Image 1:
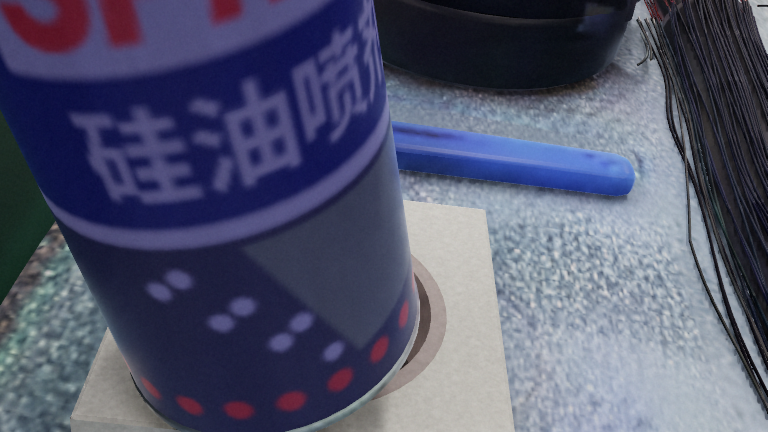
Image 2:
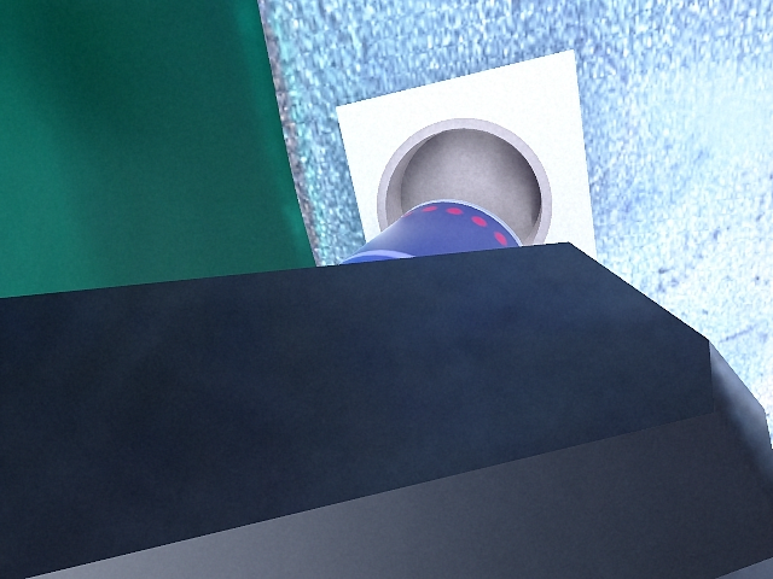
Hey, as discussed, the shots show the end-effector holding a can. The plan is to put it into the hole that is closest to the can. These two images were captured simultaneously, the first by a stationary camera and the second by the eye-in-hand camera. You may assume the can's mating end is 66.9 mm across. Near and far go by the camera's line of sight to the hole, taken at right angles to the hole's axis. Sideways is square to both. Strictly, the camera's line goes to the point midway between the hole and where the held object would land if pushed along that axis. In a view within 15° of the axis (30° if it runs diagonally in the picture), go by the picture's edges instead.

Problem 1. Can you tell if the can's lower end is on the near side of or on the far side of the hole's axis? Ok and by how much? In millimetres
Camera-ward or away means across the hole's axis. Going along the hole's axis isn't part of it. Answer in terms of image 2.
23 mm to the far side
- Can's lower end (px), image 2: (455, 274)
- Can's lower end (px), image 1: (275, 322)
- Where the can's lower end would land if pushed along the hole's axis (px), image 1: (272, 364)
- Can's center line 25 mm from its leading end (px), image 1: (251, 242)
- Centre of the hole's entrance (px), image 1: (303, 299)
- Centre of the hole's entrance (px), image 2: (460, 209)
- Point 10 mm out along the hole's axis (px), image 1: (306, 269)
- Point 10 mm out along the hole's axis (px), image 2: (457, 213)
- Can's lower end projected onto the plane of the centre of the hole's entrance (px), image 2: (459, 265)
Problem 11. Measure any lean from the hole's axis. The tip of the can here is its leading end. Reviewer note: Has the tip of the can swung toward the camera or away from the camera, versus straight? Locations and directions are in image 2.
The tip has swung 14° toward the camera.
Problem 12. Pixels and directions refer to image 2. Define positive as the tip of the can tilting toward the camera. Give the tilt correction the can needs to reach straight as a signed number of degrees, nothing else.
-14
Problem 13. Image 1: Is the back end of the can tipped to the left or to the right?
left
